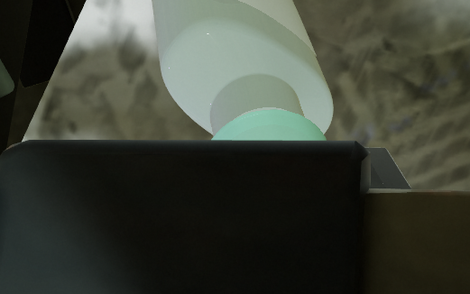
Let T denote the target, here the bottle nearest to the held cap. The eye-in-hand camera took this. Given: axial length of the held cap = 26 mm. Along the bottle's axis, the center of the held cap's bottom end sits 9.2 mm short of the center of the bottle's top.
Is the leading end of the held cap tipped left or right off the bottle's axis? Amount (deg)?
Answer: Left, 0.1 degrees
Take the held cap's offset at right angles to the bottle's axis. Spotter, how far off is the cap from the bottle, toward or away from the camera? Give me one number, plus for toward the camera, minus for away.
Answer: +3 mm
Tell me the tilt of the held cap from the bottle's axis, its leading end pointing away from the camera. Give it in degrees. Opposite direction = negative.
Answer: -1.3
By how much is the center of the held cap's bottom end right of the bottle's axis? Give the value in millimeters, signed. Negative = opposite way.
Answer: -1
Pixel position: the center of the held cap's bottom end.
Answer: (265,163)
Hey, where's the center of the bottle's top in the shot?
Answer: (264,148)
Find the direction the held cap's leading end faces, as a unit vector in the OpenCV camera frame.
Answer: [0.01, -0.57, 0.82]
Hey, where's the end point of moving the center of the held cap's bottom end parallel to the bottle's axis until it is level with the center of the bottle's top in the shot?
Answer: (258,136)
